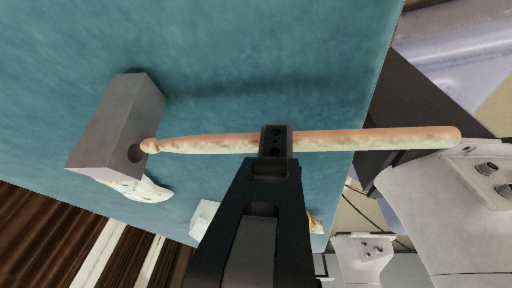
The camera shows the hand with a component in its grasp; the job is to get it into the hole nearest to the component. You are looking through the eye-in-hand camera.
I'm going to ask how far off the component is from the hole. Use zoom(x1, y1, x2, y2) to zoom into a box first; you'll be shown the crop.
zoom(110, 90, 220, 200)
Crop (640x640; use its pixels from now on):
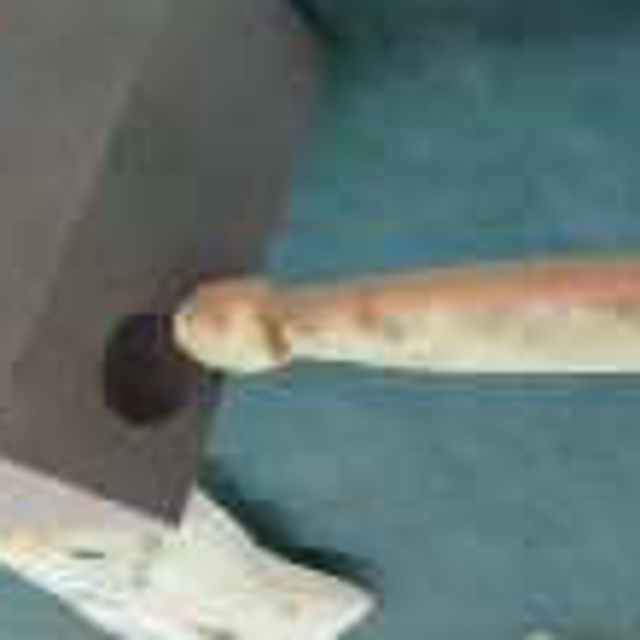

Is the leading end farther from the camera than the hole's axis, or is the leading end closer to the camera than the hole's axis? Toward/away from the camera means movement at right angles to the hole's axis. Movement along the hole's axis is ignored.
Farther

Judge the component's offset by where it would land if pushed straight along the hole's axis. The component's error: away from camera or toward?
Away from the camera.

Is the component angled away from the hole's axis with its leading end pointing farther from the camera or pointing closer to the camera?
Farther

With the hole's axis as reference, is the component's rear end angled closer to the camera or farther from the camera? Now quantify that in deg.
Closer, 3.6°

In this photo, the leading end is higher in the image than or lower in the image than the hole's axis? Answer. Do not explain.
Higher

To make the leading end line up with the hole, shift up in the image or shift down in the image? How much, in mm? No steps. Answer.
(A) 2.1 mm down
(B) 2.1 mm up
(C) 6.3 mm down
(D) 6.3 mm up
C
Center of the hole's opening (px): (148, 369)
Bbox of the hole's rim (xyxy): [100, 311, 191, 428]
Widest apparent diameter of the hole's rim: 117 px
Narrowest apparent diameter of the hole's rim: 90 px
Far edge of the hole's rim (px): (191, 367)
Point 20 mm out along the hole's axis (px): (280, 366)
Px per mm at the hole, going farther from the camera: 5.3
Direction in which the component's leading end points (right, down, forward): [-0.99, 0.03, 0.14]
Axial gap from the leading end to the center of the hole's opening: 2.1 mm
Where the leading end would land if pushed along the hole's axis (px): (169, 326)
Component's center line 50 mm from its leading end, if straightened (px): (508, 317)
